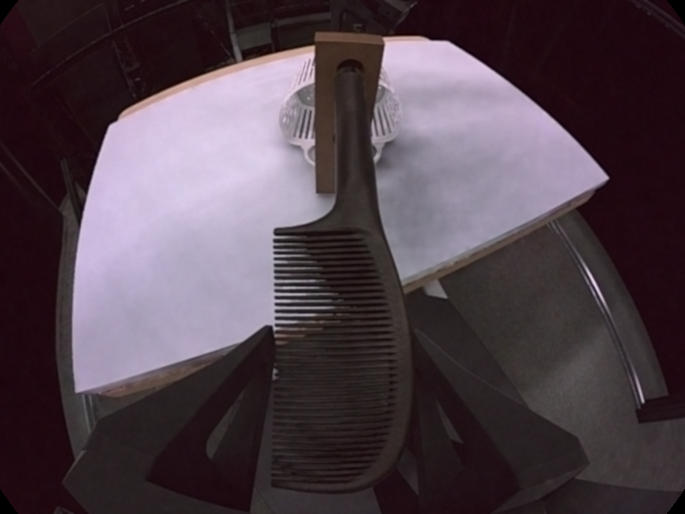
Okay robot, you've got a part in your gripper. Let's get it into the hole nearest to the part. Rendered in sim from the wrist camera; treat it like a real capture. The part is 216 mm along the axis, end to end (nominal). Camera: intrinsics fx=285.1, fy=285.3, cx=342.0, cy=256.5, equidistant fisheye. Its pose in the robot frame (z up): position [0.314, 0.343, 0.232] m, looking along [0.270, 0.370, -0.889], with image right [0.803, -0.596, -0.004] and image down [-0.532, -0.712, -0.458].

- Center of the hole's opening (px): (350, 71)
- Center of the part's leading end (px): (348, 77)
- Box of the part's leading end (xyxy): [334, 65, 363, 89]
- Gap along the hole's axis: 17.3 mm
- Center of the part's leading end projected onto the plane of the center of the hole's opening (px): (347, 67)
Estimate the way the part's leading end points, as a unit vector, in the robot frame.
[0.57, 0.82, 0.08]
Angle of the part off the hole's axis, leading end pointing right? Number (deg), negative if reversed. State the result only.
1
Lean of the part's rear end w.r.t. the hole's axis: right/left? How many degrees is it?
Left, 1°
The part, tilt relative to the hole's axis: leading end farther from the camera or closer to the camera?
Closer
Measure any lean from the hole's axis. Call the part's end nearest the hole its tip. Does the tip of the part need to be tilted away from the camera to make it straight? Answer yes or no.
yes
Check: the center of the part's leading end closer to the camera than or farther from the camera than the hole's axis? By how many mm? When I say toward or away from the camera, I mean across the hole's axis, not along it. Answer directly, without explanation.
Closer, 3.9 mm
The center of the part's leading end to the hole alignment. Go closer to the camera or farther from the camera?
Farther
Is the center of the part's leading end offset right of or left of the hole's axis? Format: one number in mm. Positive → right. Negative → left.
-1.7
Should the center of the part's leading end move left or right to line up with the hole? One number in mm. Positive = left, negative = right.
-1.7
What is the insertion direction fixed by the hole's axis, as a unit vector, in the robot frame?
[0.57, 0.82, 0.00]
